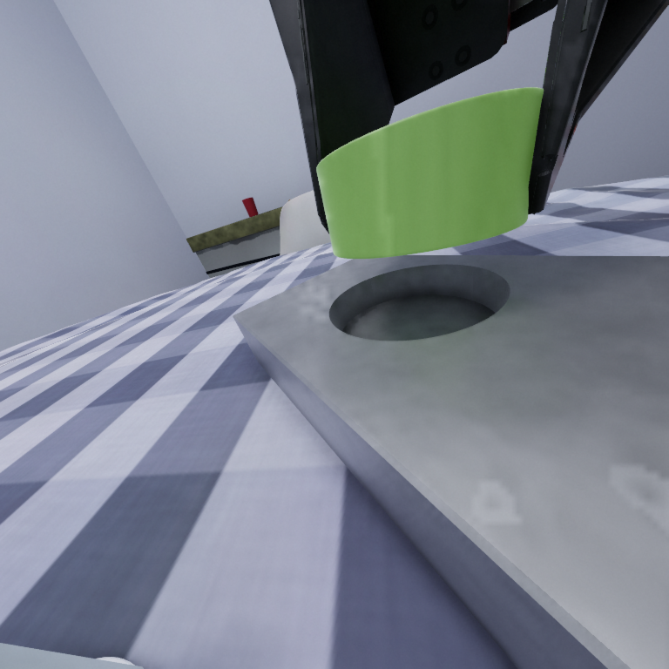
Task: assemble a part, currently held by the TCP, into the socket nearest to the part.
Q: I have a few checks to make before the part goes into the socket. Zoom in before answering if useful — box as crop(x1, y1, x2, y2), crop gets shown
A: crop(260, 50, 660, 450)
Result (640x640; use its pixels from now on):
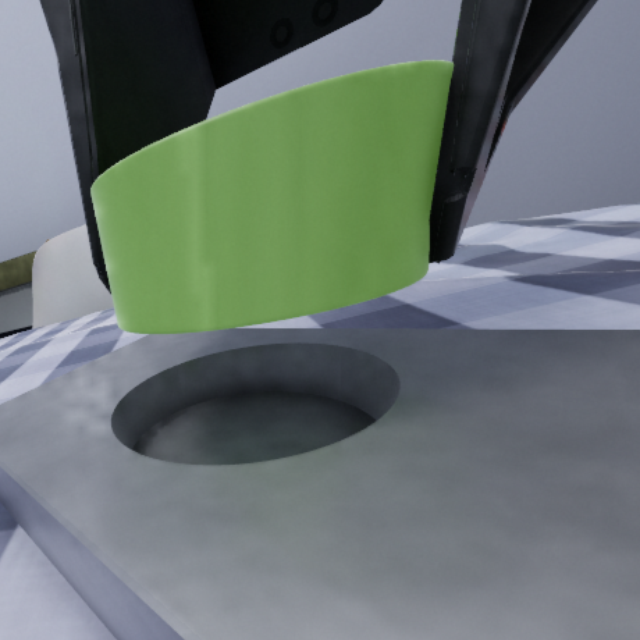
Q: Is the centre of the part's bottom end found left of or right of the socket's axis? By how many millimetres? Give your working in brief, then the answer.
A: Bottom at [251, 297], socket at [236, 390]
Gap along the axis ≈ 16.9 mm
Pushed straight in, it lands at [258, 383]
Its miss has a component of 22.6 px right
Scale that way ≈ 5.19 px/mm
Offset = 22.6 / 5.19 = 4.4 mm
=> 4.4 mm right
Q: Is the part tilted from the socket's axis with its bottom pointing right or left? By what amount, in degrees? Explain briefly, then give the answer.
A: Bottom at [251, 297]
20 mm back along its center line: [245, 161]
If it were straight, that would be at [240, 162]
The difference has a component of 6.2 px right
At about 7.13 px/mm, that's 6.2 / 7.13 = 0.9 mm
Its tail end leans asin(0.9 / 20) = 3° that way, so its bottom points left
=> 3 degrees left
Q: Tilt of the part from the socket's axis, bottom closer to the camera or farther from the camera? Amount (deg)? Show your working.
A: Bottom at [251, 297]
20 mm back along its center line: [245, 161]
If it were straight, that would be at [240, 162]
The difference has a component of 0.7 px farther from the camera
At about 0.65 px/mm, that's 0.7 / 0.65 = 1.1 mm
Its tail end leans asin(1.1 / 20) = 3° that way, so its bottom points closer to the camera
=> 3 degrees closer
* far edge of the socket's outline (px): [234, 348]
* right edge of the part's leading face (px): [415, 266]
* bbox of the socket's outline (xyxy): [111, 343, 399, 465]
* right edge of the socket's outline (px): [391, 367]
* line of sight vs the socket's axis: 66 degrees
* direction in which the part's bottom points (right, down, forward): [0.21, 0.86, 0.46]
